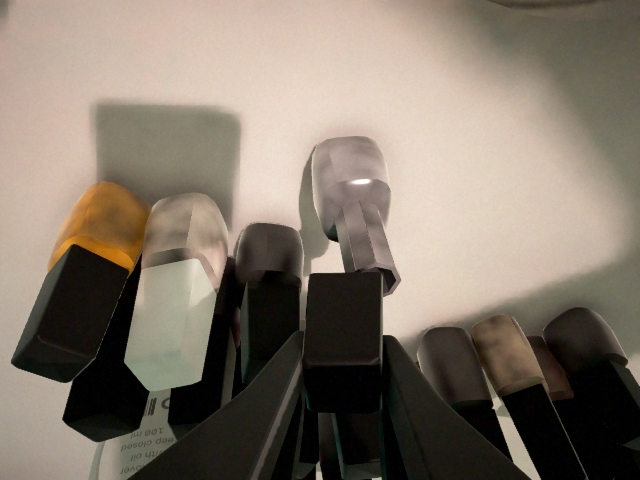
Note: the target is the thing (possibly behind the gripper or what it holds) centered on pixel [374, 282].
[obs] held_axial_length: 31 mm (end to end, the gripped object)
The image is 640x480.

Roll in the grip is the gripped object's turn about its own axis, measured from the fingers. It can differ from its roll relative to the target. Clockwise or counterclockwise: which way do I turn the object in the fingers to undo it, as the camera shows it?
clockwise
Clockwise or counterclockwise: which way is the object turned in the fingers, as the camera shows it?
counterclockwise
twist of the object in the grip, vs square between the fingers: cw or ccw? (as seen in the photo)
ccw
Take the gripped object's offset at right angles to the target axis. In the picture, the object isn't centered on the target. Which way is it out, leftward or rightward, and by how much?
Leftward, 9 mm
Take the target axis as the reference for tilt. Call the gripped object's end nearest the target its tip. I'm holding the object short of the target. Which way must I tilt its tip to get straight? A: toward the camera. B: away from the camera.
A
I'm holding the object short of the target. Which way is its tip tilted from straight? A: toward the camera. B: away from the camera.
B
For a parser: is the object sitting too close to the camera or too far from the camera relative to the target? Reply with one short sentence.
It is too far from the camera.
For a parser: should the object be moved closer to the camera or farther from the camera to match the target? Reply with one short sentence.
It should be moved closer to the camera.
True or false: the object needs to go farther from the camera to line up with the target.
False
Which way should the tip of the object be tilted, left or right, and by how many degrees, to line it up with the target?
Left, 7.3 degrees
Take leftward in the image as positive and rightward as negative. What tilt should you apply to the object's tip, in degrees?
7.3°
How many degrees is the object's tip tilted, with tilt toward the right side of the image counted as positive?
7.3°
